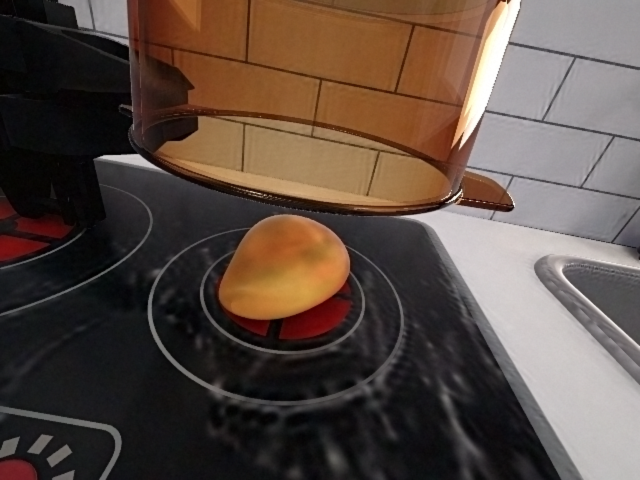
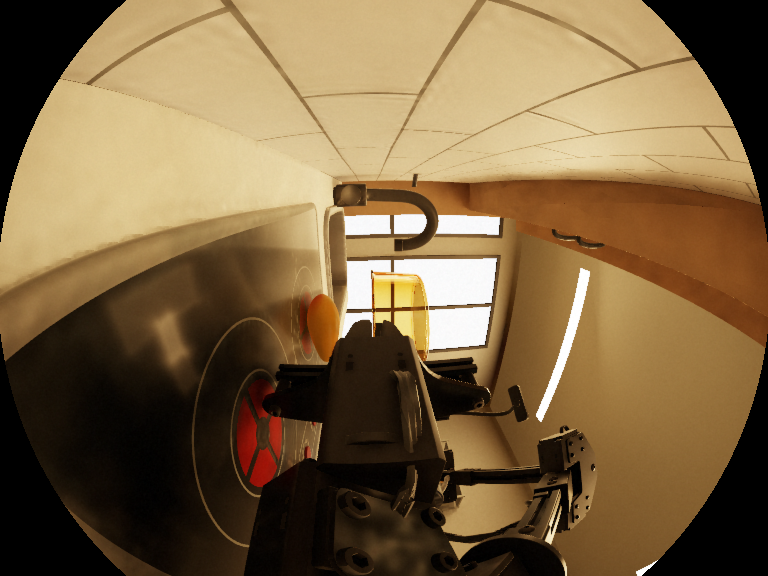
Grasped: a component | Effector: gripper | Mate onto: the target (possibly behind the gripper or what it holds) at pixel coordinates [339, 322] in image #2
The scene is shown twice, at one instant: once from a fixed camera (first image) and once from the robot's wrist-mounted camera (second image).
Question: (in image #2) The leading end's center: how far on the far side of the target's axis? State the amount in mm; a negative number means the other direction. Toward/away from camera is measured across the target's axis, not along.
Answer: 1.8
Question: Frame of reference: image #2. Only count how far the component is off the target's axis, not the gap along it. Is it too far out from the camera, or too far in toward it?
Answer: Too far out from the camera, 1.8 mm.
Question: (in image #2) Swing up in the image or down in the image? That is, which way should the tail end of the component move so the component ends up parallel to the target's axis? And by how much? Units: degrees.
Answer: up, 0.1 deg
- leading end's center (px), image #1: [306, 148]
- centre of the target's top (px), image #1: [293, 225]
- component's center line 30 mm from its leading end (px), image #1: [326, 18]
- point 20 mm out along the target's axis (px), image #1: [301, 167]
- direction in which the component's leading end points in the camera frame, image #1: [-0.17, 0.85, 0.50]
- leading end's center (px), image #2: [372, 323]
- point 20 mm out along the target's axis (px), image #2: [364, 321]
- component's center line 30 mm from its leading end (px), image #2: [410, 322]
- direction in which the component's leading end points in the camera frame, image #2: [-1.00, 0.03, -0.05]
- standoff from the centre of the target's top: 26.5 mm
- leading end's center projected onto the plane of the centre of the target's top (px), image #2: [339, 324]
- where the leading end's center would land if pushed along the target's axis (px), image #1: [294, 229]
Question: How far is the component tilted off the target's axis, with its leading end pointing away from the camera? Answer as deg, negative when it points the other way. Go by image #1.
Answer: 0.2
